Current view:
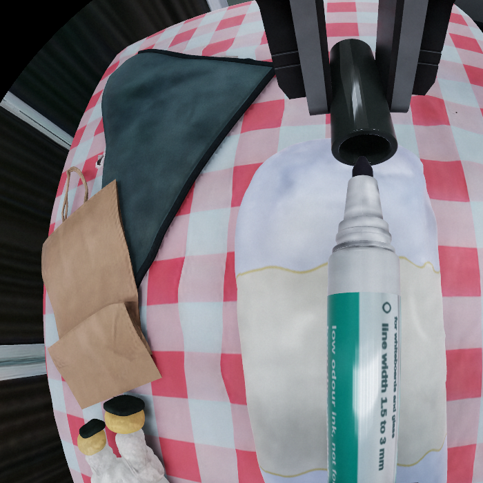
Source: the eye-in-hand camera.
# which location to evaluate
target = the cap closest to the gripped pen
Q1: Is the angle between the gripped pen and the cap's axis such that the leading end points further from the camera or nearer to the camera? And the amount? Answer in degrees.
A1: 2 deg further
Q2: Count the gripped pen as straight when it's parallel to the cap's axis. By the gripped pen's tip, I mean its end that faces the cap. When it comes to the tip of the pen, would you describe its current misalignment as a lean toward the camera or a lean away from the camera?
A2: Away
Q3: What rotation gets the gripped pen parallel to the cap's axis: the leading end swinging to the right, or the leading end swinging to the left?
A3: Left
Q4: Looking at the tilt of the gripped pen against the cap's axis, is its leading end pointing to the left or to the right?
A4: Right
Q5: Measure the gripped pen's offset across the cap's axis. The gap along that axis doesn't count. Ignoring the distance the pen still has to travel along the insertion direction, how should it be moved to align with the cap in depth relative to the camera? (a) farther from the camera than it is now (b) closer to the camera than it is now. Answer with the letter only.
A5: b
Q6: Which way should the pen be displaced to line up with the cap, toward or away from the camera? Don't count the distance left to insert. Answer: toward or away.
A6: toward
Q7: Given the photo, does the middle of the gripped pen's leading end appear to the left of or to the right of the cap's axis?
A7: Left
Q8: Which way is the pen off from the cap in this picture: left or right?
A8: left
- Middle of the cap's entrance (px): (364,150)
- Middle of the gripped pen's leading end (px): (362,157)
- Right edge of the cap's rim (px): (390,148)
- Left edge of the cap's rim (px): (338,153)
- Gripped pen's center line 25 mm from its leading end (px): (363,250)
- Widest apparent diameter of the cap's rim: 52 px
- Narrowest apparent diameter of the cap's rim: 28 px
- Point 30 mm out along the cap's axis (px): (377,266)
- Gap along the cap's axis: 1.0 mm
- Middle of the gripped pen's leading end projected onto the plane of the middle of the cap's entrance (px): (361,154)
